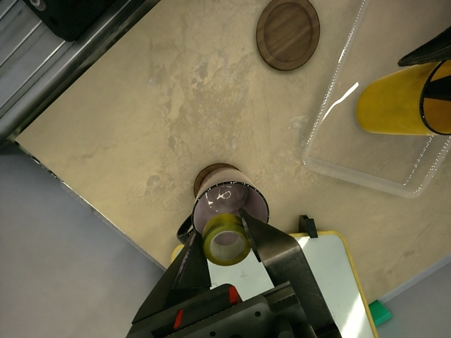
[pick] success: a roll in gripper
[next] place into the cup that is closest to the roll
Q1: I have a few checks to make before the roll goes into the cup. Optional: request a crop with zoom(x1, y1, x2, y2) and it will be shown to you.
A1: zoom(120, 120, 290, 290)
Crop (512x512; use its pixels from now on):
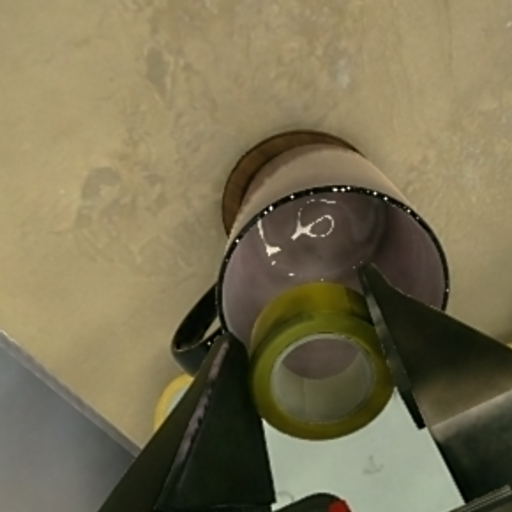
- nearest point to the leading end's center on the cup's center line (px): [341, 324]
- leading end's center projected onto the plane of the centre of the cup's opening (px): [315, 312]
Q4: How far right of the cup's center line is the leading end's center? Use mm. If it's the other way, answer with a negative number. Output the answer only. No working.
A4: -8.7
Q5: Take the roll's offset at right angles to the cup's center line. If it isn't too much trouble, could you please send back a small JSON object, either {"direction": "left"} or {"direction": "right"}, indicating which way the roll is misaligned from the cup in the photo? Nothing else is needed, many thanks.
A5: {"direction": "left"}
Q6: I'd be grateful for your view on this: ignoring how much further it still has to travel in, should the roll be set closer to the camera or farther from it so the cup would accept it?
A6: closer
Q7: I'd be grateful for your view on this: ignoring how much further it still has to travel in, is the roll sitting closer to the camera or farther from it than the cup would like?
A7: farther
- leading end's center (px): [318, 343]
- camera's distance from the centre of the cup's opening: 18.6 cm
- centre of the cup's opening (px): [335, 295]
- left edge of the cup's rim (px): [225, 315]
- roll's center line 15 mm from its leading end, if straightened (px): [322, 373]
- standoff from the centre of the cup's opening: 18.3 mm
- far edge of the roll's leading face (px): [328, 398]
